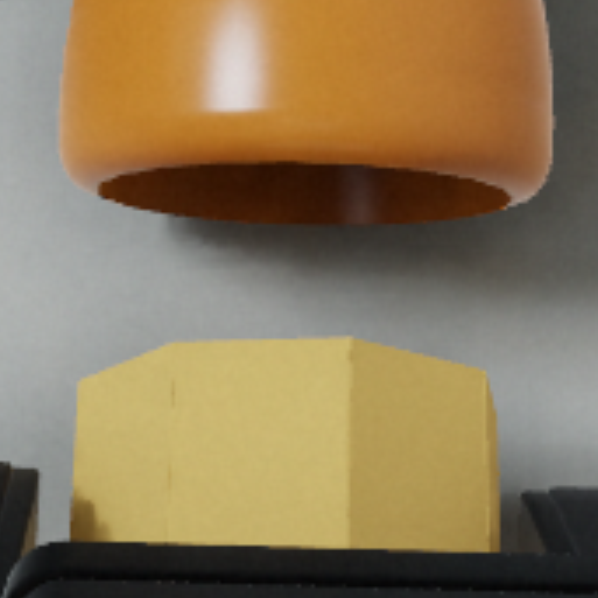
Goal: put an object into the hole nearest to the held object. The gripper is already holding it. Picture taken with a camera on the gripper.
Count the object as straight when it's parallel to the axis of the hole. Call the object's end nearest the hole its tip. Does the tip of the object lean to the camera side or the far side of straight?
It leans to the far side, by 12°.
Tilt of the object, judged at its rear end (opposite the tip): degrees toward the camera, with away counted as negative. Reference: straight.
12°
